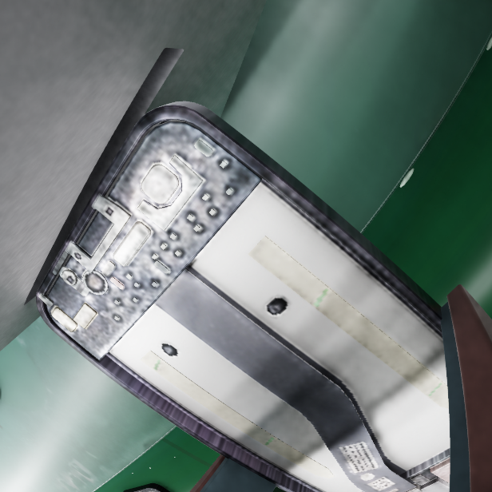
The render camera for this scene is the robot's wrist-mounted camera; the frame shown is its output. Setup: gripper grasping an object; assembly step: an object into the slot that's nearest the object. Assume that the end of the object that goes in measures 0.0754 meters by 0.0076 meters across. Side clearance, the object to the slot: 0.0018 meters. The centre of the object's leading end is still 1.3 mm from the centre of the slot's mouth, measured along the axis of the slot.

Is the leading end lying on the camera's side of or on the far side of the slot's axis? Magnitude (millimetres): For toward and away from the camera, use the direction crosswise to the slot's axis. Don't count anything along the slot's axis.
Far side, 3.3 mm
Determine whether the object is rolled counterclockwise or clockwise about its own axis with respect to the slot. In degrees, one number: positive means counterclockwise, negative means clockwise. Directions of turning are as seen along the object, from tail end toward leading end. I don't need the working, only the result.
0.2
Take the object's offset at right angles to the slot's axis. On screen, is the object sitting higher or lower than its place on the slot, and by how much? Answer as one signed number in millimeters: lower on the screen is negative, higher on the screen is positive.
-3.4 mm
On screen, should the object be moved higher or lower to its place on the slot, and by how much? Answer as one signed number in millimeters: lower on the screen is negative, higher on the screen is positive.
+3.4 mm
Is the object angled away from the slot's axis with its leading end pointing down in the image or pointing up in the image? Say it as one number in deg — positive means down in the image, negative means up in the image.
-0.3
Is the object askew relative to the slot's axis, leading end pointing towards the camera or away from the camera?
Towards
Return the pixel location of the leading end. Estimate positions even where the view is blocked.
(83, 216)
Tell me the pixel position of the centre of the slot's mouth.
(85, 199)
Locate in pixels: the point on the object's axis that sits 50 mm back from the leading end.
(248, 348)
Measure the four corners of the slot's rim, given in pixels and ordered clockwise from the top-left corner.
(163, 47), (184, 49), (45, 288), (22, 307)
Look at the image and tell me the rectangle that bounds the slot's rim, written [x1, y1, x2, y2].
[22, 47, 184, 307]
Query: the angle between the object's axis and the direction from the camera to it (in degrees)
78.0°
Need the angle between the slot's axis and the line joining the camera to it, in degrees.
75.0°
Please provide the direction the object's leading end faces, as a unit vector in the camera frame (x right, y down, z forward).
[-0.78, -0.62, 0.08]
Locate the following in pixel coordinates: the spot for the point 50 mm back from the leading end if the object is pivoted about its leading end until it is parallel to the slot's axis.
(250, 348)
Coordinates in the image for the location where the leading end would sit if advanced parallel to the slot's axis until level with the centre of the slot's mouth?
(79, 213)
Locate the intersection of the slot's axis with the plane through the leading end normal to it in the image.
(90, 203)
